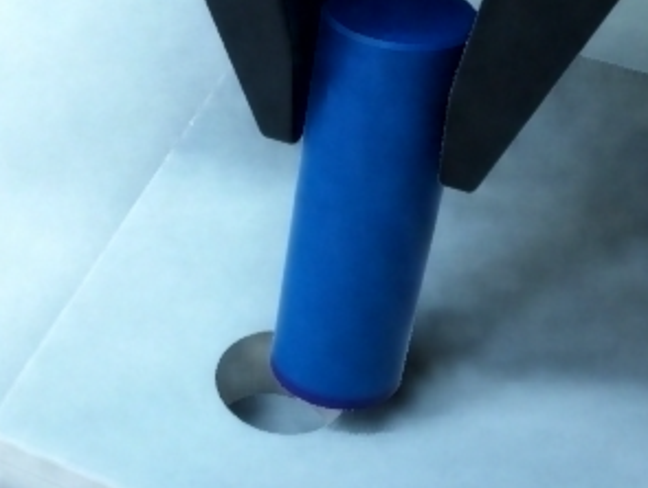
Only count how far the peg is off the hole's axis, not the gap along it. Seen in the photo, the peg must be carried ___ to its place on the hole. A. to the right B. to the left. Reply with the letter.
B
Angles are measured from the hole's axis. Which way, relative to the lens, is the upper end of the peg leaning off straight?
Away from the lens
